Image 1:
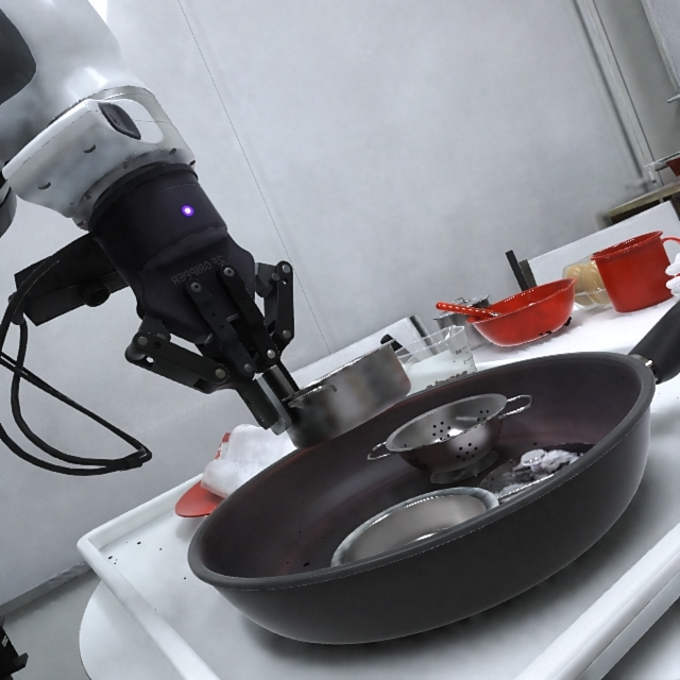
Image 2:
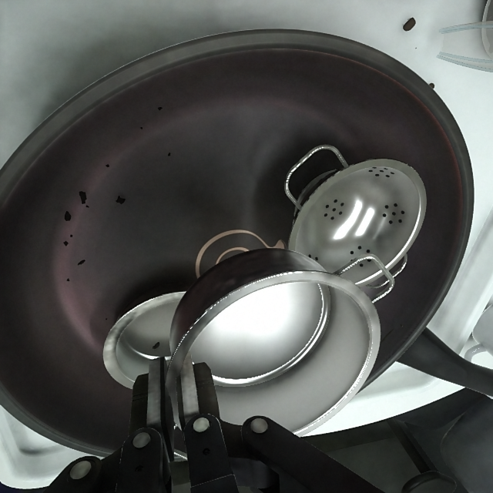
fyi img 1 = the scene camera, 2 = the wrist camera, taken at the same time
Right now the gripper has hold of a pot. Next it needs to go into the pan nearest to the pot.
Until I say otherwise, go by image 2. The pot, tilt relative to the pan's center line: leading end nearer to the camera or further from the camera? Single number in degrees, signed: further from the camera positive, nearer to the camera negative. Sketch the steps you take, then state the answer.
If it were straight, the pot would be seen about 49° from end-on
It's seen about 42° from end-on
Its back end leans 49 - 42 = 7° nearer to the camera, so its leading end points further from the camera
=> 7
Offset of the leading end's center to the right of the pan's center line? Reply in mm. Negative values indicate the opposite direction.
-4.5
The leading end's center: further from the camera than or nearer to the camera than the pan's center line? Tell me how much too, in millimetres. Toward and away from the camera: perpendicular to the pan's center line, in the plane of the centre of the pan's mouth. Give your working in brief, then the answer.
Image 2: leading end at (255,321), pan at (261,315)
Image 1: leading end at (355,420), pan at (407,444)
Let g be the gap along the axis, d the offset away from image 2's camera, and s the offset to the right in image 2
s ≈ -4.5 mm
In image 2 it looks 1.2 mm out along the axis: 0.75 g + 0.66 d + 0.01 s = 1.2
In image 1 it looks 28.5 mm out along the axis: 0.97 g - 0.15 d + 0.22 s = 28.5
Solving: g = 26.1 mm, d = -27.8 mm
=> nearer, 27.8 mm
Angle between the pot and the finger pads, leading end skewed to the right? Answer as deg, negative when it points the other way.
-4
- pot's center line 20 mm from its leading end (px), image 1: (342,394)
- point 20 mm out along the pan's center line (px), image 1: (395,417)
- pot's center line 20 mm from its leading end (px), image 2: (268,346)
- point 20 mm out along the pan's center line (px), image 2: (272,339)
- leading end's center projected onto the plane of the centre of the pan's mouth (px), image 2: (240,290)
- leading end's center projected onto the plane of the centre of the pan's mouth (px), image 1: (370,455)
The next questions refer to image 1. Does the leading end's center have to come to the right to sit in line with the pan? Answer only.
yes
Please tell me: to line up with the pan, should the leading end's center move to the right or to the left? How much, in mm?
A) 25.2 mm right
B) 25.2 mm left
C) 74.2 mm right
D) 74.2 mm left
A
